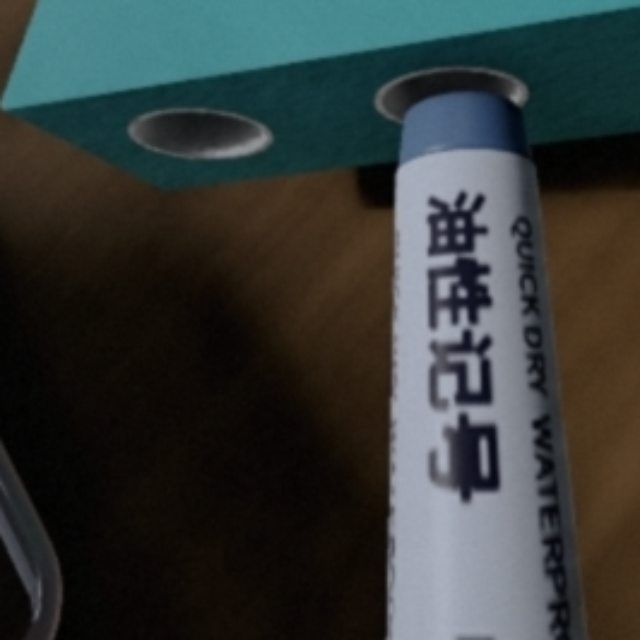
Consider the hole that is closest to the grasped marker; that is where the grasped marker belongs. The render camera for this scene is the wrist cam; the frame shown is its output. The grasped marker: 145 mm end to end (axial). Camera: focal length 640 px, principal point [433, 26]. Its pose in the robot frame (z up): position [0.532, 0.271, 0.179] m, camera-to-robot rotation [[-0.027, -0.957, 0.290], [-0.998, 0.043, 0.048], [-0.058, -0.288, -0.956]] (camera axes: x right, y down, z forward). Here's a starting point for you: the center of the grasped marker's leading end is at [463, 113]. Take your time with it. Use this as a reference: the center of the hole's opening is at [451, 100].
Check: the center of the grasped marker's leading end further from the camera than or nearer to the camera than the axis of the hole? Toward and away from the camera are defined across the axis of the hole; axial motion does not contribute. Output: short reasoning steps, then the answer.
Leading end at [463, 113], hole at [451, 100]
Gap along the axis ≈ 3.7 mm
Pushed straight in, it lands at [461, 87]
Its miss has a component of 12.0 px nearer to the camera
Scale that way ≈ 3.27 px/mm
Offset = 12.0 / 3.27 = 3.7 mm
Final answer: nearer
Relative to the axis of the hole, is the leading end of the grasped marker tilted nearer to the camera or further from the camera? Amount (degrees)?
1° further
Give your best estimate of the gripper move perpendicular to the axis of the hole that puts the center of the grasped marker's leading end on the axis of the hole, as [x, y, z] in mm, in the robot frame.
[-1.0, 1.6, -3.5]
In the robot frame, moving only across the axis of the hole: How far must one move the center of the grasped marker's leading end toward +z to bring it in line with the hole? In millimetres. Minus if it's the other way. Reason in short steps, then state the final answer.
Move to the right ≈ -1.5 mm, along [0.01, -1.00, -0.01]
Move further from the camera ≈ 3.7 mm, along [-0.27, 0.01, -0.96]
z: -1.5 × -0.01 + 3.7 × -0.96 = -3.5 mm
Final answer: -3.5
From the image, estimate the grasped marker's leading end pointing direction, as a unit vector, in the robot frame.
[0.96, 0.01, -0.27]
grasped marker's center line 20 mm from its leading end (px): [470, 274]
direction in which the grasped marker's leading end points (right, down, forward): [-0.02, -0.84, 0.54]
